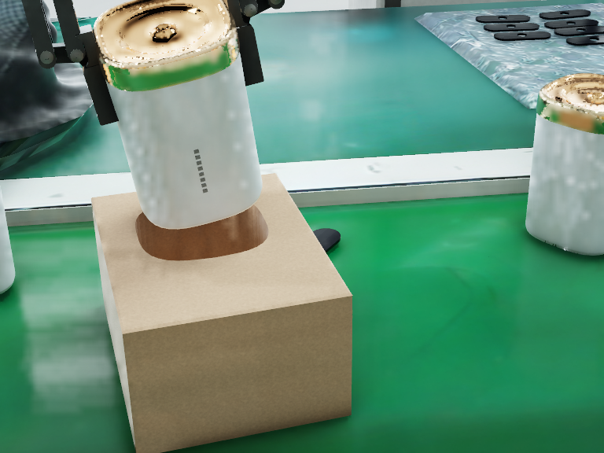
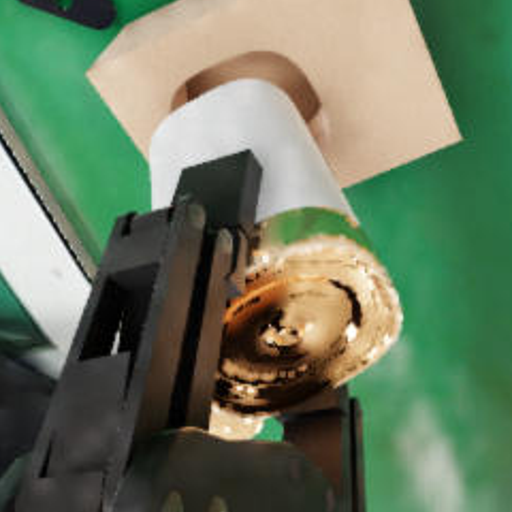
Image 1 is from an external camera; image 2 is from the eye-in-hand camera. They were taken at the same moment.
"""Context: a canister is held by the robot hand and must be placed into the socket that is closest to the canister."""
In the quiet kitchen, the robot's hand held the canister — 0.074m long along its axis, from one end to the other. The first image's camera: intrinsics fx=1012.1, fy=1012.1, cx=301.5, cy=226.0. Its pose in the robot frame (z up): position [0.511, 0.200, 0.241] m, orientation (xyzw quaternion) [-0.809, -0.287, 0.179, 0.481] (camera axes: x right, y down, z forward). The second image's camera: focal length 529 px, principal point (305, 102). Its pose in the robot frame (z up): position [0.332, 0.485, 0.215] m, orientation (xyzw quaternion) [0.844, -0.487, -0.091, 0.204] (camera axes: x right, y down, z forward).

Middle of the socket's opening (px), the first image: (201, 226)
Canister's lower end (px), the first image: (199, 187)
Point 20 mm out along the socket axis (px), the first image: (198, 181)
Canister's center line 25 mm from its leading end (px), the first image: (188, 137)
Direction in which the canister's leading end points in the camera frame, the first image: [0.11, 0.75, 0.65]
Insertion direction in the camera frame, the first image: [0.01, 0.88, 0.47]
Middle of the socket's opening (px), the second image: (251, 125)
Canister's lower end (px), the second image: (234, 149)
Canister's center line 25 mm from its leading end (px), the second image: (248, 196)
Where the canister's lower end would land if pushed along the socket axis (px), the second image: (237, 128)
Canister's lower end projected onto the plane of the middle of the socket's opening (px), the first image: (201, 221)
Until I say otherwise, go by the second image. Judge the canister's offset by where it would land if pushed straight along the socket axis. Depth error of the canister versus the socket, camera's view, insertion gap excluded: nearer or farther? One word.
farther
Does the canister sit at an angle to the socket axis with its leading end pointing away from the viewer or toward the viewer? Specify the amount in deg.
1° toward
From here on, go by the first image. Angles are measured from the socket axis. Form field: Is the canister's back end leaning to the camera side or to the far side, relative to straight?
The back end leans 12° to the camera side.
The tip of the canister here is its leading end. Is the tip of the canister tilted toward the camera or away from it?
away
